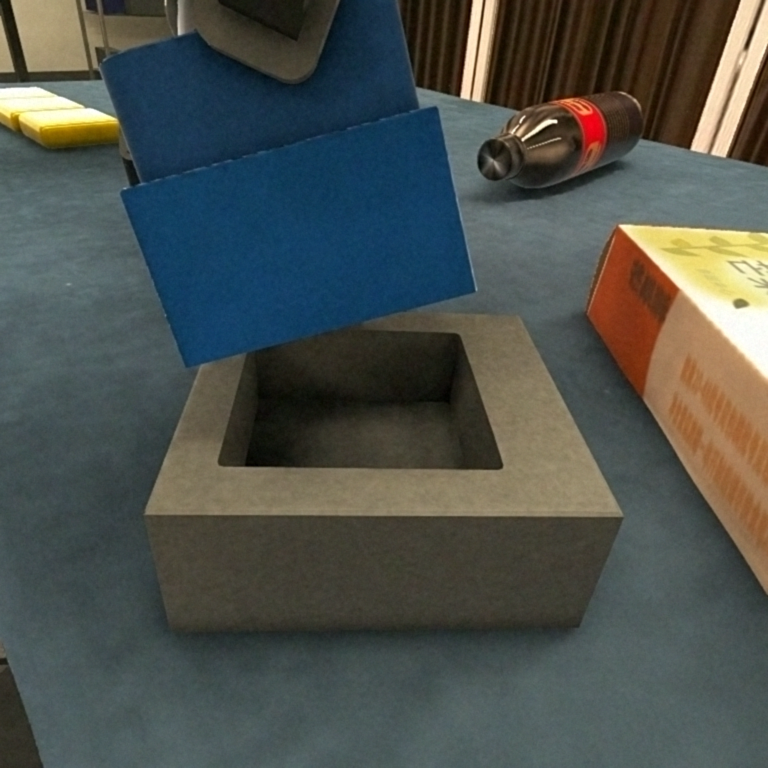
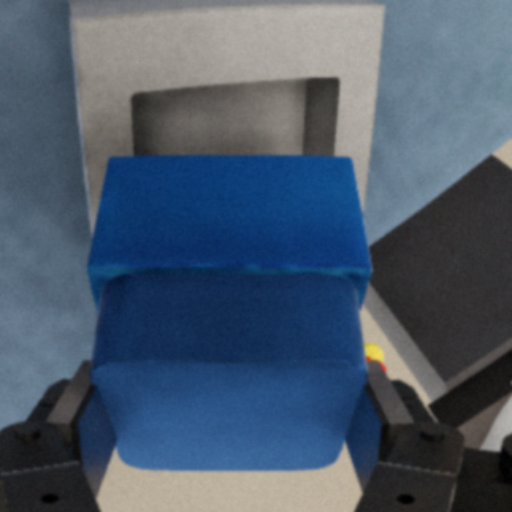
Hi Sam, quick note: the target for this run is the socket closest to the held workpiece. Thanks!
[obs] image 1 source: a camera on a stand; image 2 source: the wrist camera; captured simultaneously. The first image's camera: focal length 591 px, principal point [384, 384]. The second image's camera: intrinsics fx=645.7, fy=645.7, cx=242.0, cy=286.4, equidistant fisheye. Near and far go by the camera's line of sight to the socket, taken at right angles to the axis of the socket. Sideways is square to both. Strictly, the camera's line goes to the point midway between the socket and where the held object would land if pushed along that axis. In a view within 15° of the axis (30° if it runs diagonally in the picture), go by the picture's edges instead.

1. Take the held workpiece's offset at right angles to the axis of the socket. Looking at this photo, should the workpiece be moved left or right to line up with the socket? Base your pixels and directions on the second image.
It should be moved right.

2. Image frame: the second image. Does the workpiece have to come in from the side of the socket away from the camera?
Yes

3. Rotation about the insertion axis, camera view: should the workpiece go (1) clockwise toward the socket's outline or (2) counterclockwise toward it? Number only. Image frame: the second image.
1

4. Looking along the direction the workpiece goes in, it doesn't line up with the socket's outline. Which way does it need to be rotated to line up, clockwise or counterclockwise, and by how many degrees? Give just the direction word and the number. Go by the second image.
clockwise 2.3

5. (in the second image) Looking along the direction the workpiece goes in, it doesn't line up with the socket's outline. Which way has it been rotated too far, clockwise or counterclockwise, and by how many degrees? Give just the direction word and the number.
counterclockwise 2.3

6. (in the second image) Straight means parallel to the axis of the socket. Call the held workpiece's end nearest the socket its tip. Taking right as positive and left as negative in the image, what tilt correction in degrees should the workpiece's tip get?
-21.1°

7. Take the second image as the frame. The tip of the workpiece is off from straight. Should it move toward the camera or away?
away
